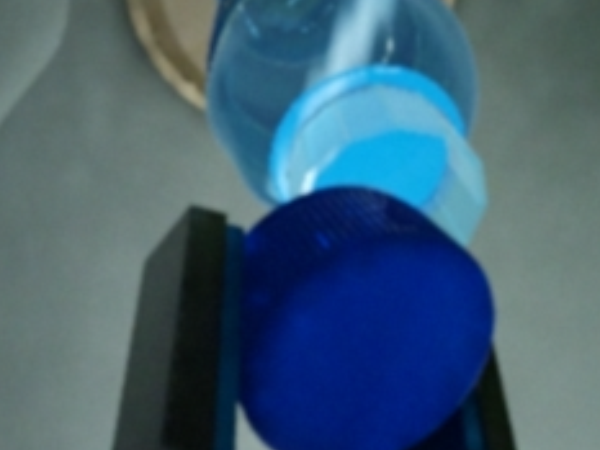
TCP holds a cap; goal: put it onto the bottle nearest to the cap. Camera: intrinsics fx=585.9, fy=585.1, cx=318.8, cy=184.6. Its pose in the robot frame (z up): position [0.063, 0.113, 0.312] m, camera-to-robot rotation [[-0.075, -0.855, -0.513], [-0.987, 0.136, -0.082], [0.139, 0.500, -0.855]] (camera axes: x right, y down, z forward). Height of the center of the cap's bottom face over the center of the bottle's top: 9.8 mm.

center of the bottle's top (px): (392, 211)
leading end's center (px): (328, 290)
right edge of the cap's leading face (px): (427, 238)
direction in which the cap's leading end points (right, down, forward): [-0.37, -0.37, 0.85]
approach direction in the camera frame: [-0.14, -0.50, 0.85]
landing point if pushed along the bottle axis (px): (320, 256)
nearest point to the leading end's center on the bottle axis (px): (406, 242)
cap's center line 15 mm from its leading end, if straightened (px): (343, 355)

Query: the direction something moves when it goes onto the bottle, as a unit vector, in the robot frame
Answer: [0.00, 0.00, -1.00]

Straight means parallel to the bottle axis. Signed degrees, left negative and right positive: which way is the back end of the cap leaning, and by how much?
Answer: +14.9°

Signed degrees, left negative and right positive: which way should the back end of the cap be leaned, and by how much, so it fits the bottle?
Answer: -14.9°

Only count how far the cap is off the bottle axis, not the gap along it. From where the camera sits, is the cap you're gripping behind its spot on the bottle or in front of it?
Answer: Behind

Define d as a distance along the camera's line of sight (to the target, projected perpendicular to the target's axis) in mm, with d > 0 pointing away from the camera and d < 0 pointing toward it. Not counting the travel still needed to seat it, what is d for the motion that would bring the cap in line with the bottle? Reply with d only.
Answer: -4.6

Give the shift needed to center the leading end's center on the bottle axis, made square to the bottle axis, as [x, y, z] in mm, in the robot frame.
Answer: [7.9, -13.9, 0.0]

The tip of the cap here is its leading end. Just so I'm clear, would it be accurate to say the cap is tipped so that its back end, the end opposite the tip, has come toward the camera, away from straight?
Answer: Yes

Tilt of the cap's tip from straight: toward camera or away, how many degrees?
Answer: Away, 1.9°

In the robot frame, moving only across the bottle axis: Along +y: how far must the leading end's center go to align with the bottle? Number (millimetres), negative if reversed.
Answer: -13.9

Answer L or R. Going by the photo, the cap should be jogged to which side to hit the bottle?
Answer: R

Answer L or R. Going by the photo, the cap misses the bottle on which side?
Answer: L
